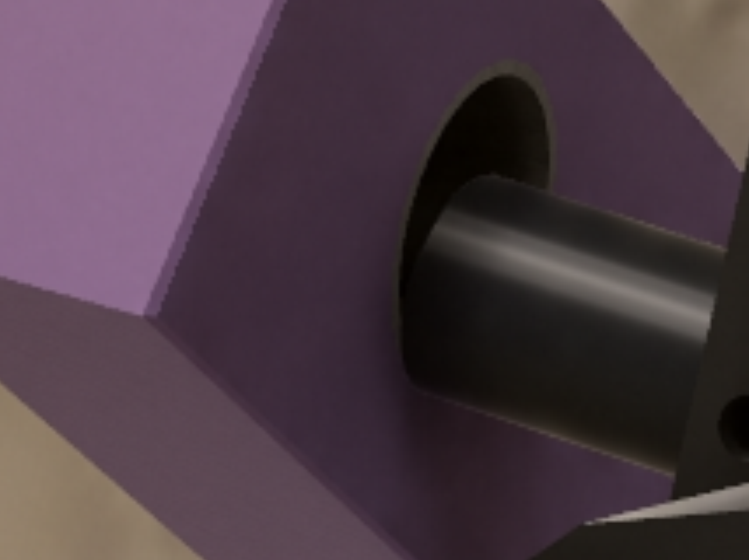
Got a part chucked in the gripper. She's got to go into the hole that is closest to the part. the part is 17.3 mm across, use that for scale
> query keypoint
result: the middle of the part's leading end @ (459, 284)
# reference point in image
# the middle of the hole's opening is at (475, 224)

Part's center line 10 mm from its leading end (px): (574, 321)
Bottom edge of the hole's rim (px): (434, 374)
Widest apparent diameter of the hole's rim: 308 px
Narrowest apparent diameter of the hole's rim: 131 px
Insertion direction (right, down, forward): [-0.91, -0.23, 0.36]
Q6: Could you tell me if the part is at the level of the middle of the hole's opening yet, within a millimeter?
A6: Yes
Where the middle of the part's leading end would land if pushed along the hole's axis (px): (449, 281)
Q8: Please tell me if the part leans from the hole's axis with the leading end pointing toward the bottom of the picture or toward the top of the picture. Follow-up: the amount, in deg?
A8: 3° up
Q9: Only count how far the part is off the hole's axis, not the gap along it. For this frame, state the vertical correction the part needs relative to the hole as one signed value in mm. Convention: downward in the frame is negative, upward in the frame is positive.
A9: +4.6 mm
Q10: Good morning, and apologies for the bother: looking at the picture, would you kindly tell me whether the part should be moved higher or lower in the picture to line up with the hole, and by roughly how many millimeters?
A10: Higher, by 4.6 mm
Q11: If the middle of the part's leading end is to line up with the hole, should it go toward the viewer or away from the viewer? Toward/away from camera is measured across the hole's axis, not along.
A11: Away
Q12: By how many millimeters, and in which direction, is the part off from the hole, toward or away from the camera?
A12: 1.7 mm toward the camera
